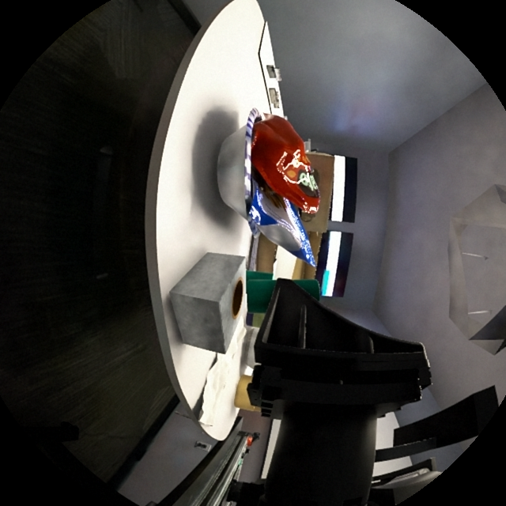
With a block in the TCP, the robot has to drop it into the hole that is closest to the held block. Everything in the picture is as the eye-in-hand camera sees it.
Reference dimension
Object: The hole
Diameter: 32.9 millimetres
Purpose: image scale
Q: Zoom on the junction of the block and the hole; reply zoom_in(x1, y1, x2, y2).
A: zoom_in(190, 220, 340, 370)
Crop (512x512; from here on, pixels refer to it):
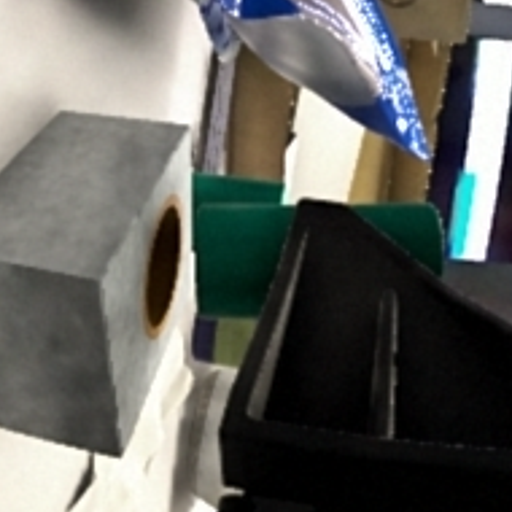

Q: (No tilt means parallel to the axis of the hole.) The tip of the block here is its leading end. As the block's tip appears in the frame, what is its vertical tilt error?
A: Tip tilted down

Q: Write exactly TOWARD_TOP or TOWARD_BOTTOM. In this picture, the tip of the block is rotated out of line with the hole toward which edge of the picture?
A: TOWARD_BOTTOM

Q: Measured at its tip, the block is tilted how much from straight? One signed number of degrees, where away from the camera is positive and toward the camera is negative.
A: -5°

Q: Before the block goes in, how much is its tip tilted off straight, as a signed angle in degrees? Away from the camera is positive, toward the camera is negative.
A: -5°

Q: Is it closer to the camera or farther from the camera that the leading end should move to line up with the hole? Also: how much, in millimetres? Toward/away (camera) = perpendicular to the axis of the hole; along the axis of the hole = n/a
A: Can't tell exactly from this view: somewhere between 9.0 mm closer and 4.0 mm farther. A closer look or another angle would help.

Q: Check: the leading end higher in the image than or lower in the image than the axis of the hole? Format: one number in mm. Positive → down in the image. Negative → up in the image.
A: -2.7

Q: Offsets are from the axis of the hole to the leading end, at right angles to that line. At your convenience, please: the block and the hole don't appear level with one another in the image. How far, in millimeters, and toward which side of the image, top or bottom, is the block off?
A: Toward the top, 2.7 mm
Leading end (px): (199,261)
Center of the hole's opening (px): (165,266)
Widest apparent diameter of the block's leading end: 115 px
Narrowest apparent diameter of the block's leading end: 11 px
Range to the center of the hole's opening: 18.0 cm
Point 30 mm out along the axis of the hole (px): (278,283)
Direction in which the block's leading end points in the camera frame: [-1.00, 0.01, 0.07]
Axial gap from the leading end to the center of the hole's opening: 9.3 mm
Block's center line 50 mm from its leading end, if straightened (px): (395,286)
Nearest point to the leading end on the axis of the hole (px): (199,272)
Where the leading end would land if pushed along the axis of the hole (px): (164,256)
